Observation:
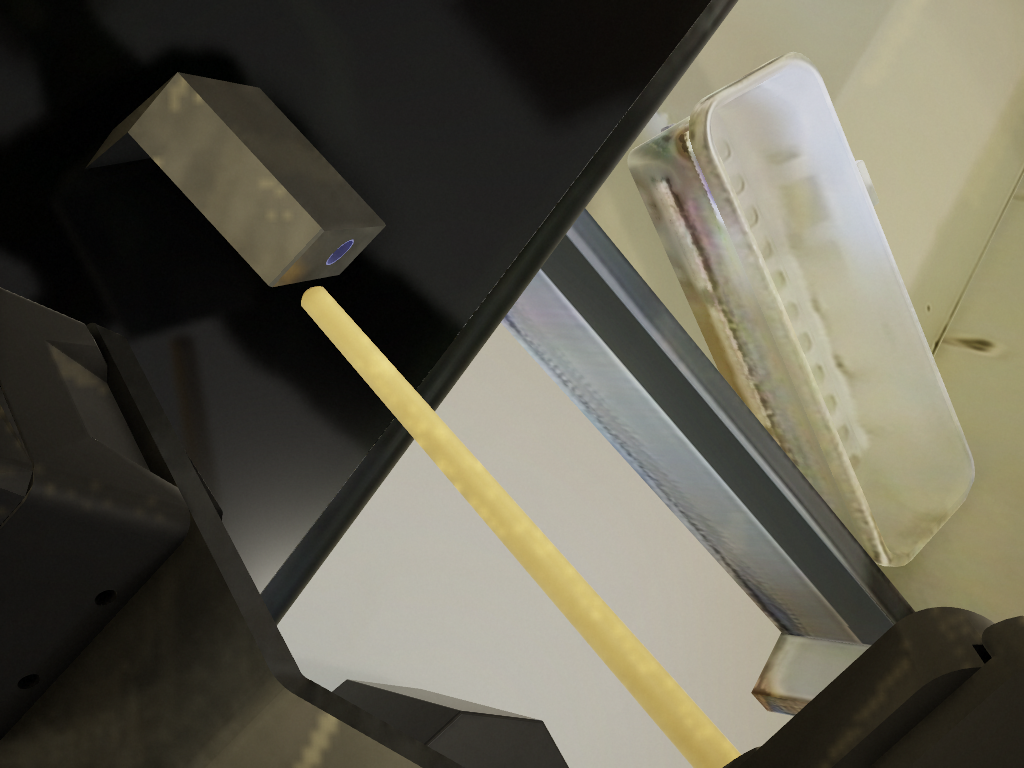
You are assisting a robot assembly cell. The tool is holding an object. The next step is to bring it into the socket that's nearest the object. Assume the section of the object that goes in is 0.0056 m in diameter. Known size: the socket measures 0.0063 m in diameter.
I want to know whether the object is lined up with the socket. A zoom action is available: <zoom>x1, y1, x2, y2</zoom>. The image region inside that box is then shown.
<zoom>230, 230, 460, 460</zoom>
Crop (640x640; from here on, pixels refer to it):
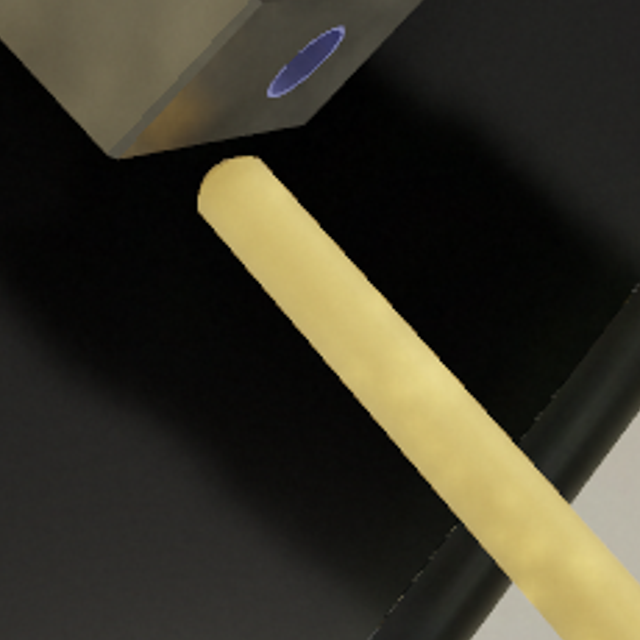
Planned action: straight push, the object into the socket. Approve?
No. Tilt the object's back end 18° to the far side, pivoting on its leading end. Shift the object 9.4 mm right and 3.6 mm to the far side. Then slide it straight in.
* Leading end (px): [222, 177]
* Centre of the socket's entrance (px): [306, 62]
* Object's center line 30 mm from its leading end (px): [494, 490]
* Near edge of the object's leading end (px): [207, 162]
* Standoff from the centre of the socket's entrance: 2.8 mm
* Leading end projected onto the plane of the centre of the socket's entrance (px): [194, 146]
